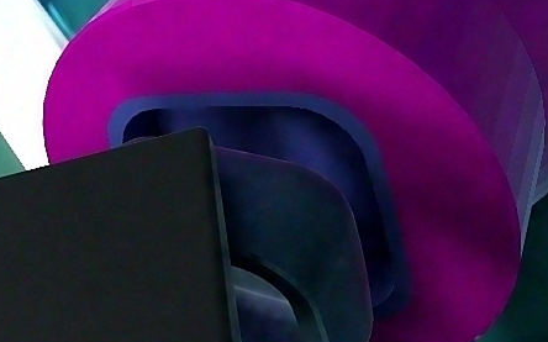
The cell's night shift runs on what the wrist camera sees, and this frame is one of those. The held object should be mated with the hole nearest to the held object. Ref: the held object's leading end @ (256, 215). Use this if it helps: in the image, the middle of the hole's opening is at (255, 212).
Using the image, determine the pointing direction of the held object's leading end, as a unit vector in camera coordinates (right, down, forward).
[0.46, -0.70, 0.55]
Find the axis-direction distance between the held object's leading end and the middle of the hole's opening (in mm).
4.9 mm
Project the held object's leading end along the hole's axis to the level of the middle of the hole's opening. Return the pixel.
(270, 190)
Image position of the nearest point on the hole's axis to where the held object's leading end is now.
(241, 238)
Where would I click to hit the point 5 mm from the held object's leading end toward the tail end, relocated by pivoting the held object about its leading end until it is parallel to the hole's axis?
(241, 243)
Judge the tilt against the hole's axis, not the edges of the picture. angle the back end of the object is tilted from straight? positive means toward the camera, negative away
-10°
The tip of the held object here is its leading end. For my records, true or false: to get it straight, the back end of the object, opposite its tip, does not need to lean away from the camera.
True
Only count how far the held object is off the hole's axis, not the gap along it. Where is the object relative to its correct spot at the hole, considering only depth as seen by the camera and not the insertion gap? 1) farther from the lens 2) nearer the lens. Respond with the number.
2
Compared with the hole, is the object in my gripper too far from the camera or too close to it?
It's too close to the camera.
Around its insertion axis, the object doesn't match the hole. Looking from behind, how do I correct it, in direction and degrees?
Counter-clockwise by 7°
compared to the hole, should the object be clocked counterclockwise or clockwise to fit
counterclockwise
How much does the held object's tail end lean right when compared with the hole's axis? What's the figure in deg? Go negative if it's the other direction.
0
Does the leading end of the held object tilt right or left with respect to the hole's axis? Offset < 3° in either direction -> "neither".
neither
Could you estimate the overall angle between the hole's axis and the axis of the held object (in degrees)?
10°
